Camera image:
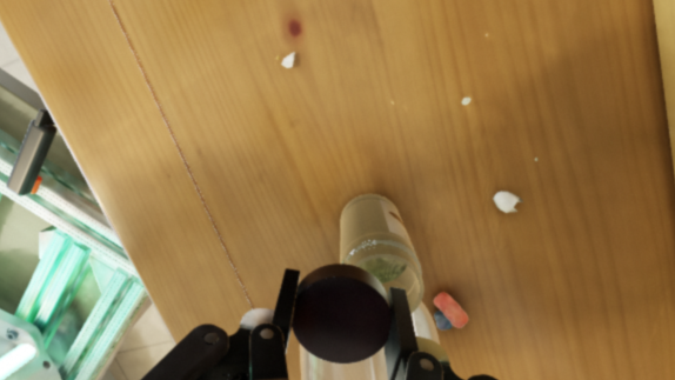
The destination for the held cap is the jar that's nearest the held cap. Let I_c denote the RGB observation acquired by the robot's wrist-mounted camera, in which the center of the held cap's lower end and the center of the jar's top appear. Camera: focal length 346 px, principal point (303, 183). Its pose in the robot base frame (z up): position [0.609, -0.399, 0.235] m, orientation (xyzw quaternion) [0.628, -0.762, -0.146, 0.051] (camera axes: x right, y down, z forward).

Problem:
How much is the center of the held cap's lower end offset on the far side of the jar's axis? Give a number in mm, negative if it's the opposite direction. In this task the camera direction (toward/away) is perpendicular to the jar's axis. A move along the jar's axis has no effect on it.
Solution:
1.1

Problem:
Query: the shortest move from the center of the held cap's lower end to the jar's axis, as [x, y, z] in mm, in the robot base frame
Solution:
[-0.6, -20.5, 0.0]

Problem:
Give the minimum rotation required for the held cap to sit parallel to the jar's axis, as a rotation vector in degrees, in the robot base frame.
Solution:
[0, -1, 0]

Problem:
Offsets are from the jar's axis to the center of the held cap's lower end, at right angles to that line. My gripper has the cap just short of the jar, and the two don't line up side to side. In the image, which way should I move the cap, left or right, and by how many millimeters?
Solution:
Right, 20.5 mm

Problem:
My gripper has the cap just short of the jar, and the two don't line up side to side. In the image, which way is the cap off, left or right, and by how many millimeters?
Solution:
Left, 20.5 mm

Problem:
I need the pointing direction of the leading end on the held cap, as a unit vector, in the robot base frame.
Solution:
[-0.01, 0.01, -1.00]

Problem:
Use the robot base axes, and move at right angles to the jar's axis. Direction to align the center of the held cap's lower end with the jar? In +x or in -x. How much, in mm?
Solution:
0.6 mm -x
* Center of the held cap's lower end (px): (340, 305)
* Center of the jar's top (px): (382, 289)
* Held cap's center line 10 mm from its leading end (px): (340, 319)
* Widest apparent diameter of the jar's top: 81 px
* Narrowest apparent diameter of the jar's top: 68 px
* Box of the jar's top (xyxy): [343, 254, 423, 322]
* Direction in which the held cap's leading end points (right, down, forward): [0.10, -0.27, 0.96]
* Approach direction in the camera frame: [0.11, -0.29, 0.95]
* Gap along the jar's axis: 9.7 mm
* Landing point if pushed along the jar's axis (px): (340, 293)
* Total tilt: 1.0 degrees
